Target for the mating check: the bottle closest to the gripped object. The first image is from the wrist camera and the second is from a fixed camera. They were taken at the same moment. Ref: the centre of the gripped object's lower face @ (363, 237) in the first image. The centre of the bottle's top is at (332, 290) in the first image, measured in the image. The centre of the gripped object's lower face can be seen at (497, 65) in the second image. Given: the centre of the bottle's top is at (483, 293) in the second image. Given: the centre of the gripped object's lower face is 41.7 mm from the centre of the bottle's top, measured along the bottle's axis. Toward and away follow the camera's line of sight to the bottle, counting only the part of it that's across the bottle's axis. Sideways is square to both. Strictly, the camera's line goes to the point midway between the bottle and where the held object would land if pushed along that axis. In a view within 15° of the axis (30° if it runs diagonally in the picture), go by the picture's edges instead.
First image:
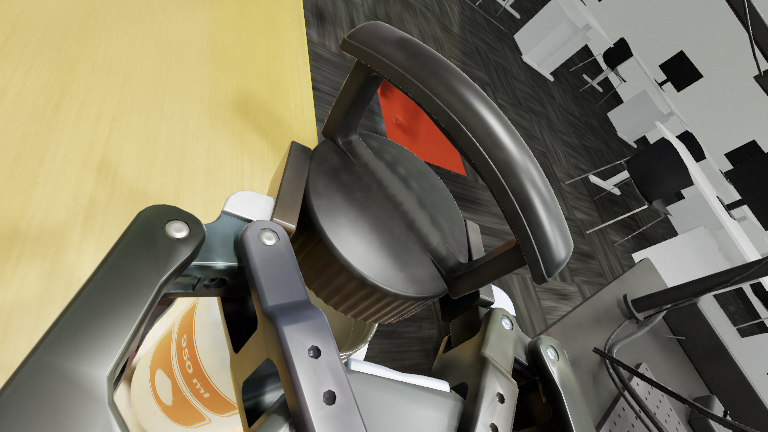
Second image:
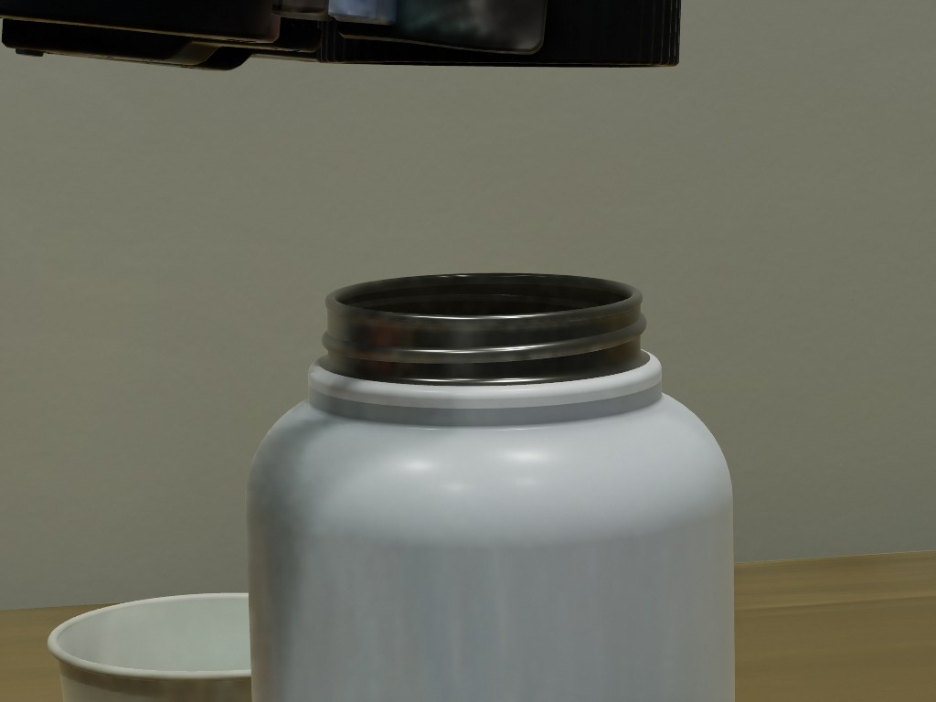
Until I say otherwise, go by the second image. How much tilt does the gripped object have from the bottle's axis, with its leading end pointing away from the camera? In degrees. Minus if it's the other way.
-5
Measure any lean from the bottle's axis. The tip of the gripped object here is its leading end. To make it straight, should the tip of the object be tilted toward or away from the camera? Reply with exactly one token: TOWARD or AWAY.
AWAY
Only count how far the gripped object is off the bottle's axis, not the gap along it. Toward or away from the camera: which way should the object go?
Toward the camera
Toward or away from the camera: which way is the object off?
Away from the camera
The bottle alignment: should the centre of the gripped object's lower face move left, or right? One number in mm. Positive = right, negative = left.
-3
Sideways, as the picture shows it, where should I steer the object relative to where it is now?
Further left
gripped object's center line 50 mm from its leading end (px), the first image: (447, 158)
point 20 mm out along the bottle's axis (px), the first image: (356, 274)
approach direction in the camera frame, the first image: [-0.61, 0.47, 0.64]
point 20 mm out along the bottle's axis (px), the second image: (482, 186)
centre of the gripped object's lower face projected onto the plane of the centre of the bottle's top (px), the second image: (500, 284)
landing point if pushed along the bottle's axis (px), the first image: (310, 276)
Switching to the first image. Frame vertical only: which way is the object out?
Toward the top
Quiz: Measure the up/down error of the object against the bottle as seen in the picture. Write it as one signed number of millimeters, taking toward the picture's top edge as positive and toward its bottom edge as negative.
+11 mm
